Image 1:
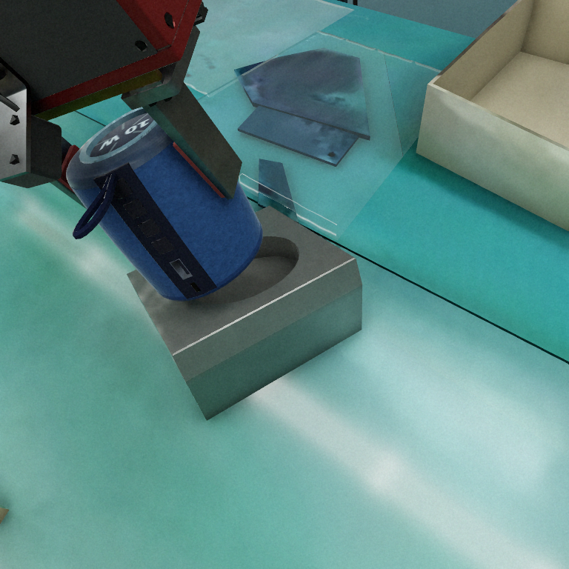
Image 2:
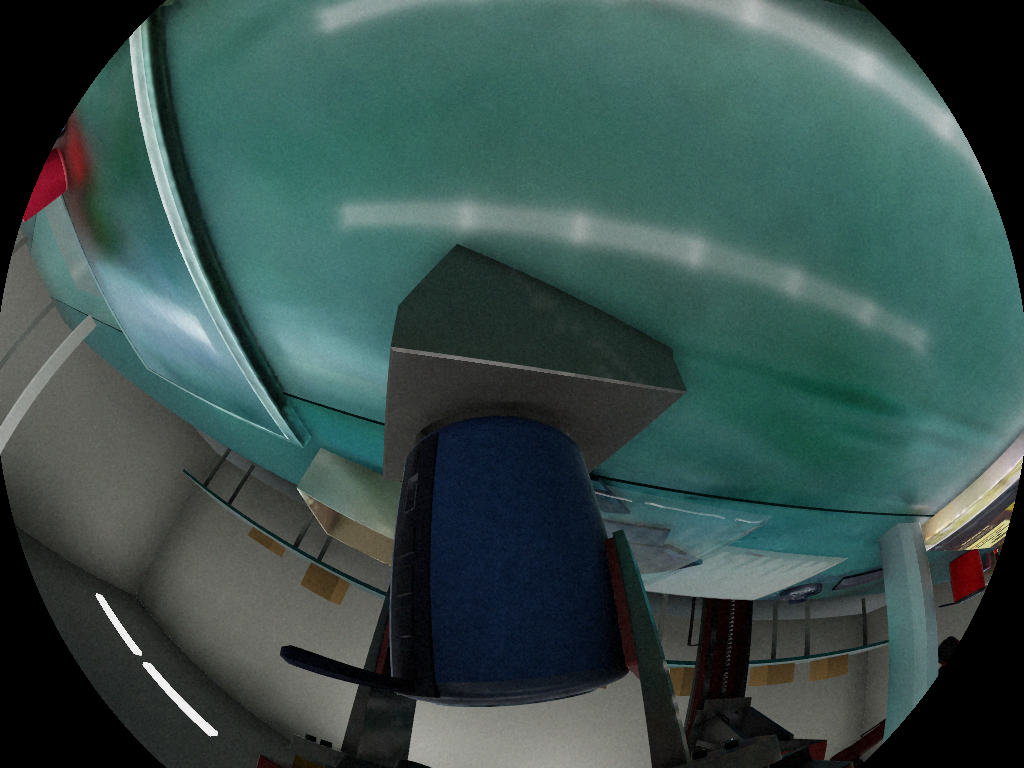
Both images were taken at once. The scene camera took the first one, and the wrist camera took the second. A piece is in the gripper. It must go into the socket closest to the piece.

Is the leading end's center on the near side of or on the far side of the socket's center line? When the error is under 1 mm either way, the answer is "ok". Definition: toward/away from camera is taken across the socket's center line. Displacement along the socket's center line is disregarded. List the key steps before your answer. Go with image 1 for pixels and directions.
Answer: Image 1: leading end at [209, 256], socket at [241, 267]
Image 2: leading end at [494, 473], socket at [491, 450]
Let g be the gap along the axis, d the offset away from image 1's camera, and s the offset to the right in image 1
s ≈ -16.4 mm
In image 1 it looks 13.1 mm out along the axis: 0.88 g + 0.47 d + 0.01 s = 13.1
In image 2 it looks 0.3 mm across the axis (right is positive): 0.87 d - 0.49 s = 0.3
Solving: g = 19.8 mm, d = -8.9 mm
Answer: near side
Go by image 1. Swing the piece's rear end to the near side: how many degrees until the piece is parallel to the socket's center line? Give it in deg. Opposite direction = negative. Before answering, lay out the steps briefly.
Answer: Leading end at [209, 256]
50 mm back along its center line: [164, 192]
If it were straight, that would be at [178, 181]
The difference has a component of 2.8 px to the near side
At about 0.56 px/mm, that's 2.8 / 0.56 = 5.0 mm
Its rear end leans asin(5.0 / 50) = 6° that way, so its leading end points to the far side
Answer: -6
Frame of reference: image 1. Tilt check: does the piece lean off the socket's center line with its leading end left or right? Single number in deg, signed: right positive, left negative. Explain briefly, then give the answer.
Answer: Leading end at [209, 256]
50 mm back along its center line: [164, 192]
If it were straight, that would be at [178, 181]
The difference has a component of 16.7 px left
At about 1.82 px/mm, that's 16.7 / 1.82 = 9.2 mm
Its rear end leans asin(9.2 / 50) = 11° that way, so its leading end points right
Answer: 11
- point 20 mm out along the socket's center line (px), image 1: [231, 241]
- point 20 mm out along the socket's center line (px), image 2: [494, 488]
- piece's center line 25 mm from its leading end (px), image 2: [498, 528]
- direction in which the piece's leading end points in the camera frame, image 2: [-0.09, -0.67, 0.74]
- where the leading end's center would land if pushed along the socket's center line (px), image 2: [491, 432]
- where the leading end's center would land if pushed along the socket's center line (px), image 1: [220, 283]
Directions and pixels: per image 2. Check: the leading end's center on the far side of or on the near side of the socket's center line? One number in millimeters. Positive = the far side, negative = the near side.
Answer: -18.6
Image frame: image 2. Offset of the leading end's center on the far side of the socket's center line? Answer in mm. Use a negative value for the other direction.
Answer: -18.6
